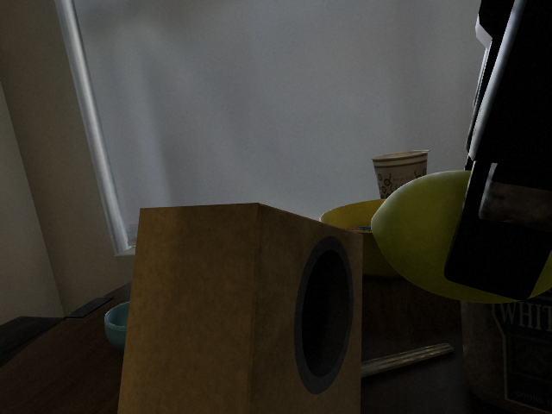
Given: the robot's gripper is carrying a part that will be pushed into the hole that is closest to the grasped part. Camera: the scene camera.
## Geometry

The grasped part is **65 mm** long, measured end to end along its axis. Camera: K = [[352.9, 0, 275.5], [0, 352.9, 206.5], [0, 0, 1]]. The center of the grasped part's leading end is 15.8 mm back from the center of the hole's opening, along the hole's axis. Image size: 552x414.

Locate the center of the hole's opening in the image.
[329, 311]
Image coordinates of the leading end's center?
[370, 222]
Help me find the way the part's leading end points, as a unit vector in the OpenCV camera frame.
[-0.90, -0.13, 0.41]
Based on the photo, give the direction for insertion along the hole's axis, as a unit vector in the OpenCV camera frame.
[-0.86, 0.03, 0.51]
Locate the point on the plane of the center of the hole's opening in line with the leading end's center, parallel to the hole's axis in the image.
[332, 222]
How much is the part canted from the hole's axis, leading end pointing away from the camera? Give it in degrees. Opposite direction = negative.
-7
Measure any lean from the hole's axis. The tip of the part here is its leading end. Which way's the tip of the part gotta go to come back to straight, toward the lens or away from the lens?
Away
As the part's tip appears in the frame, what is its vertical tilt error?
Tip tilted up
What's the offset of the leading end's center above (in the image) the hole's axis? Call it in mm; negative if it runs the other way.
35
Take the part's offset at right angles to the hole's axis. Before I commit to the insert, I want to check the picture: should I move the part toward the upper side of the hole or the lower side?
Move it toward the lower side in the picture.
